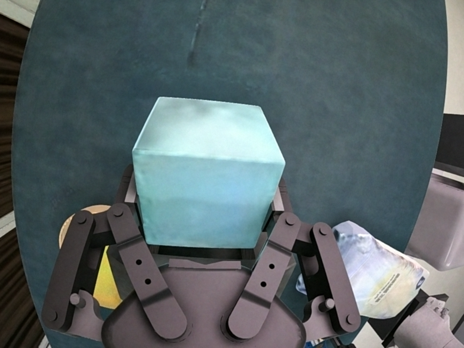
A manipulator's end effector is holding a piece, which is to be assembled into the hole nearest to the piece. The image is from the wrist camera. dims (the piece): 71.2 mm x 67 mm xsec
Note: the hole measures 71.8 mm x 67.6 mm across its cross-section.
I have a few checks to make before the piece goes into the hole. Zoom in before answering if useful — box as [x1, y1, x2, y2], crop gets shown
[110, 90, 360, 340]
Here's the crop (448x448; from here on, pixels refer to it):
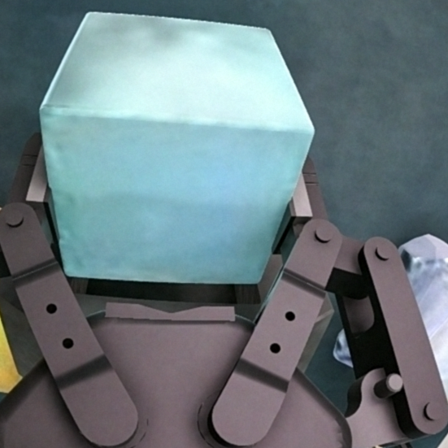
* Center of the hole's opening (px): [166, 242]
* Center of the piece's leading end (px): [163, 215]
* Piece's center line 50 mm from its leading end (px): [173, 113]
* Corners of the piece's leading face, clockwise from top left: [89, 157], [239, 166], [259, 285], [64, 277]
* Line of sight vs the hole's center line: 50°
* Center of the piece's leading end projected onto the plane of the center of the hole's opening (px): [161, 241]
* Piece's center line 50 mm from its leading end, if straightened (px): [175, 100]
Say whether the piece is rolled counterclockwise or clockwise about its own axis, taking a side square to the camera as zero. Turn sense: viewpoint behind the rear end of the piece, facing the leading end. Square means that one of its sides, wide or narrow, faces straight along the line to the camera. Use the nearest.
Counterclockwise
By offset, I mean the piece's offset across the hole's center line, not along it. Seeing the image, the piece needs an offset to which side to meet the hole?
The right
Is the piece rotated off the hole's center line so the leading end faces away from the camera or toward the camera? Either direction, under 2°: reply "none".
Away
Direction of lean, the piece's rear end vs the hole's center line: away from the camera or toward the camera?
Toward
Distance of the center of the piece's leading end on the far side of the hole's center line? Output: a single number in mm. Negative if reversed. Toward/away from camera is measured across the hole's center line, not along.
0.6
